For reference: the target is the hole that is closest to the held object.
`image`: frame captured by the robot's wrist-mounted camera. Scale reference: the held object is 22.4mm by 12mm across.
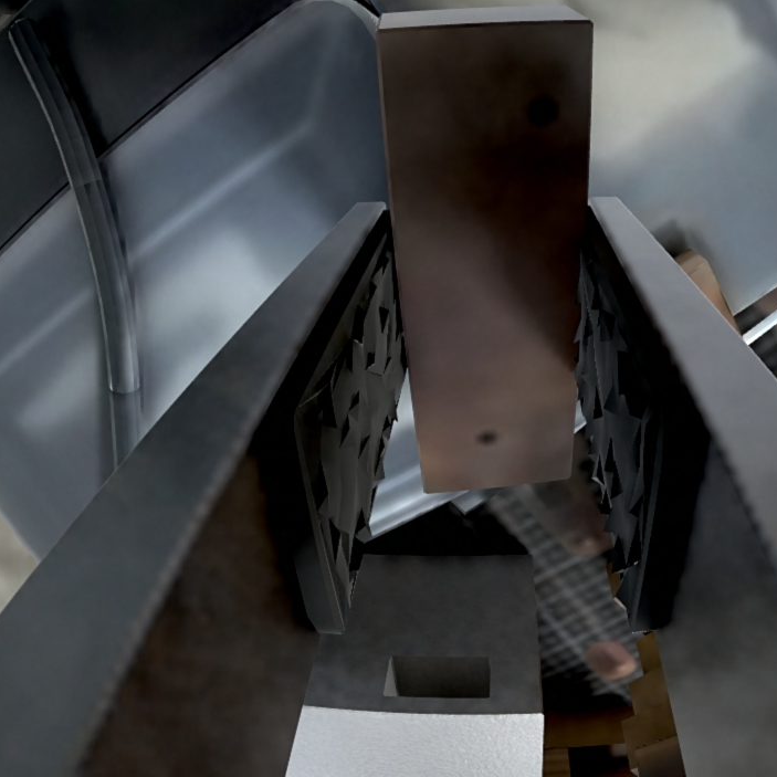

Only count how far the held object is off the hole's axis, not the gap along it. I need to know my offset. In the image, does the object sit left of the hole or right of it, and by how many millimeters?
Right of it, 13 mm

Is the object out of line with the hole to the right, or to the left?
right

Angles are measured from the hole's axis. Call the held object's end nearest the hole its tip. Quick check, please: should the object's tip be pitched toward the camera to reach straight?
Yes

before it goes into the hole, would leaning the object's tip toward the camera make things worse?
no

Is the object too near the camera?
Yes

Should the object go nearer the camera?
No

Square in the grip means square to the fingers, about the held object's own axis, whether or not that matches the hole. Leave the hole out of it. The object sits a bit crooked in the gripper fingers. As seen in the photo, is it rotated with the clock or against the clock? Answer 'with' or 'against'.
against

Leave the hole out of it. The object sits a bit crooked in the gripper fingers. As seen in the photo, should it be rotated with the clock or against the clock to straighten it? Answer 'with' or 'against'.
with

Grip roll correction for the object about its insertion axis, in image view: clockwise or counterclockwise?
clockwise

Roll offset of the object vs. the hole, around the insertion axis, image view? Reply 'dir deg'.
ccw 7.1
